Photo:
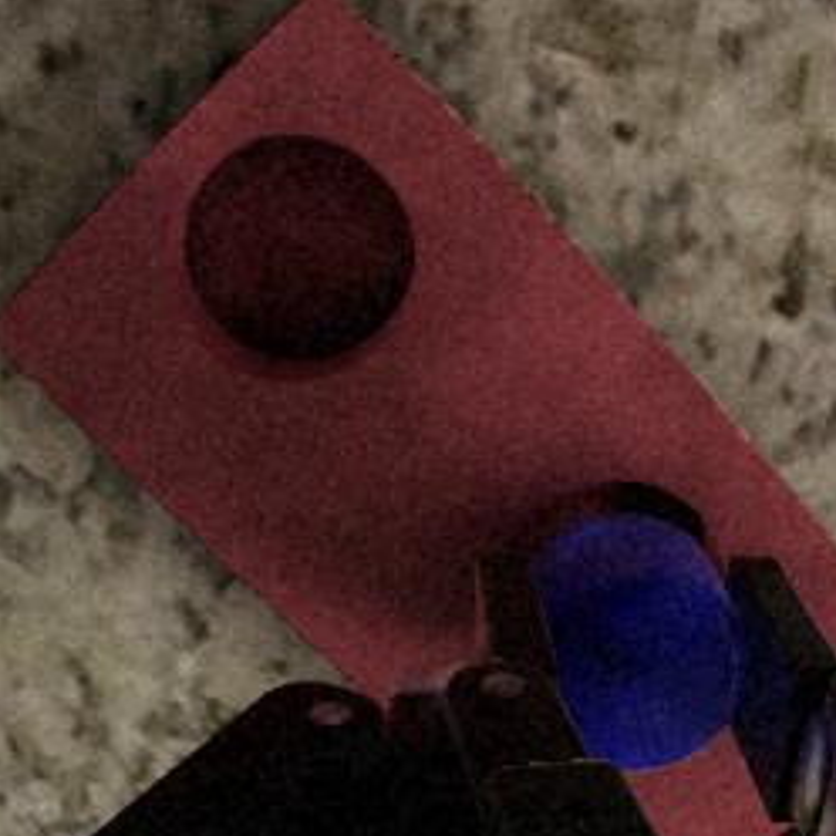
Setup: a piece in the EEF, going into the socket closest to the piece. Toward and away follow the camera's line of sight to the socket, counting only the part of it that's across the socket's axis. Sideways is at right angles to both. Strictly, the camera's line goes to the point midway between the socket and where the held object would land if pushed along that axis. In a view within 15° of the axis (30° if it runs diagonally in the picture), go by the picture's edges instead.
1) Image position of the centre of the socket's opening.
(611, 590)
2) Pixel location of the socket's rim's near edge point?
(576, 487)
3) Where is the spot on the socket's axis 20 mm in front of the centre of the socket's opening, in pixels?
(631, 650)
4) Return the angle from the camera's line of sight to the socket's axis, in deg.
25.3°
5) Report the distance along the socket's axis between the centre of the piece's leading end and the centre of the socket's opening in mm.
3.0 mm
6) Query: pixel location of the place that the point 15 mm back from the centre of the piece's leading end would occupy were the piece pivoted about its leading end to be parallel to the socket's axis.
(632, 655)
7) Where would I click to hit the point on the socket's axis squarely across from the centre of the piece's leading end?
(614, 598)
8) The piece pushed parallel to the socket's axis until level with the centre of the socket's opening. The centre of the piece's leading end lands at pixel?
(614, 601)
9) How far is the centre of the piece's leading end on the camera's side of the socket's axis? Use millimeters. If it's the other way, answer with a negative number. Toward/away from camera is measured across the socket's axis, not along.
-1.8
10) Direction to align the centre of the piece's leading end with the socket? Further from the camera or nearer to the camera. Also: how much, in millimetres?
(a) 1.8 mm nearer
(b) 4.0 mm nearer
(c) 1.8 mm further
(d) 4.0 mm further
a
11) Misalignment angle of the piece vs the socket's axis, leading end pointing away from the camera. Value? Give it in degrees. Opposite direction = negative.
-0.8
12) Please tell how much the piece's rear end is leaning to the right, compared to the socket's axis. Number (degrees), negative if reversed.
0.5
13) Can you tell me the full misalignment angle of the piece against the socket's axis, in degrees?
0.9°
